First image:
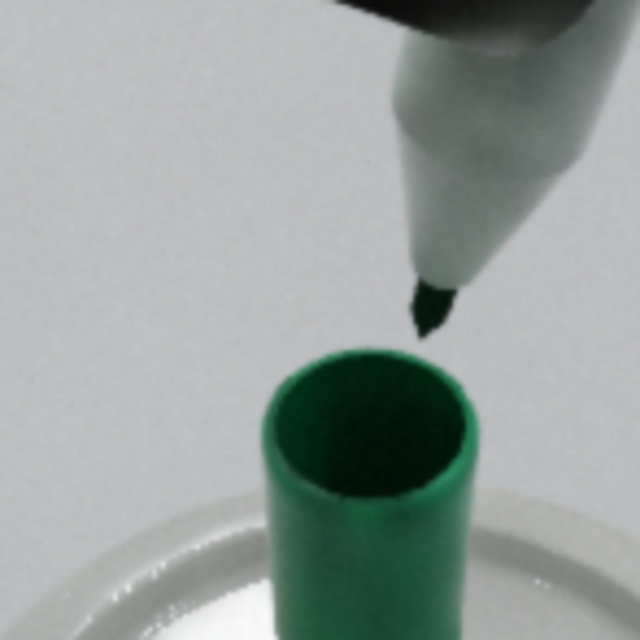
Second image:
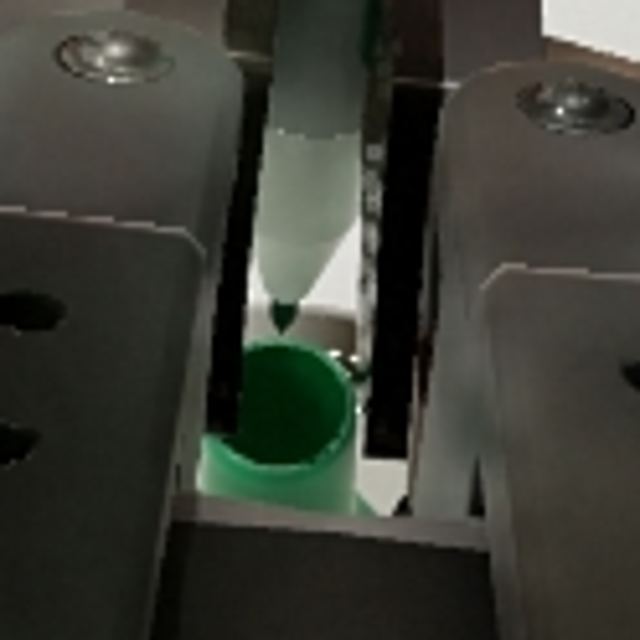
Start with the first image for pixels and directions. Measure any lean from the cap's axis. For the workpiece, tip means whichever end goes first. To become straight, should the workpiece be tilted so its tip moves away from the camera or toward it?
It should be tilted so its tip moves toward the camera.

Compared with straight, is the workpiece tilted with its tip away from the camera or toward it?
It's tilted with its tip away from the camera.

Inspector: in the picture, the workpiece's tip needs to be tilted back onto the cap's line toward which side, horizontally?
Right

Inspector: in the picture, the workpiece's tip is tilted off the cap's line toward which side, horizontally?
Left

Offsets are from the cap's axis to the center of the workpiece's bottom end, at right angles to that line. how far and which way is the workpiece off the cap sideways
2.2 mm right
